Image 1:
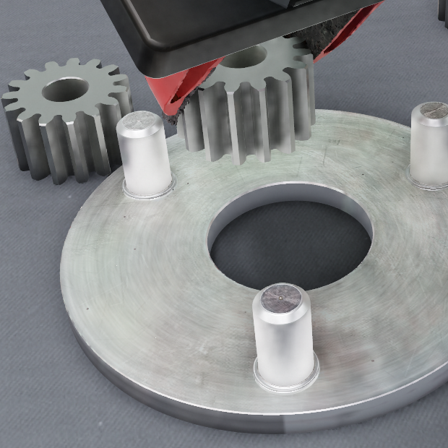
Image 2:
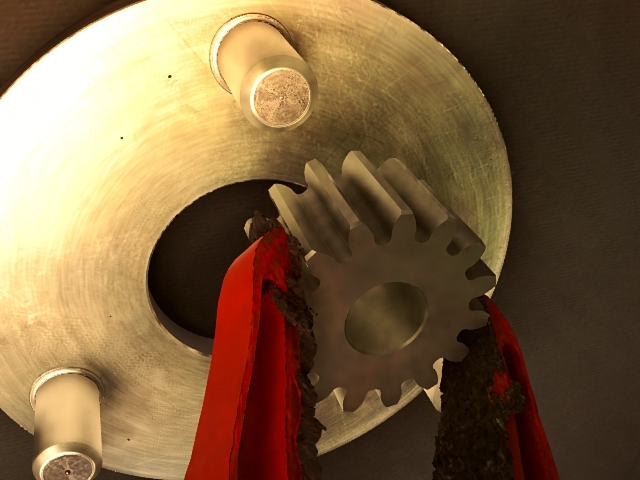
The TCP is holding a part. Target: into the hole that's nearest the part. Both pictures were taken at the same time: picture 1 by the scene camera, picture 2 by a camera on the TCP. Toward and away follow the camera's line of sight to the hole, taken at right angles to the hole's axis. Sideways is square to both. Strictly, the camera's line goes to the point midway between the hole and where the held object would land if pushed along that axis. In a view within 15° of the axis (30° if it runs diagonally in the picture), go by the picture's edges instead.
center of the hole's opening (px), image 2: (255,275)
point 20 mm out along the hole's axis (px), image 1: (286,181)
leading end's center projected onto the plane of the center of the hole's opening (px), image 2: (306,191)
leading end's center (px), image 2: (341,247)
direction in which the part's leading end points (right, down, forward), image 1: [0.00, 0.83, 0.56]
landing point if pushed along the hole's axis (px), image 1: (253,190)
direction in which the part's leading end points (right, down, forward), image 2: [-0.29, -0.49, 0.82]
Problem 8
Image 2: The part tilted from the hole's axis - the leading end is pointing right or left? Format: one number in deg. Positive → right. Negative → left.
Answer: -1
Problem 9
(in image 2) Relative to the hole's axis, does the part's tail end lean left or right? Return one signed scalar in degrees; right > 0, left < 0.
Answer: 1
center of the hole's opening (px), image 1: (290,233)
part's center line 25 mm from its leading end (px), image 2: (386,319)
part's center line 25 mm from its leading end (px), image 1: (240,55)
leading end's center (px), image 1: (246,125)
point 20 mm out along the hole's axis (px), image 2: (274,324)
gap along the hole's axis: 25.8 mm
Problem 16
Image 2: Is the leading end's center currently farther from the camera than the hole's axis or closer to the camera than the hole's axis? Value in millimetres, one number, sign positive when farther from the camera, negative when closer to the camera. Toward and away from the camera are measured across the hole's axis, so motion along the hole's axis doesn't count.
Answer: -15.1
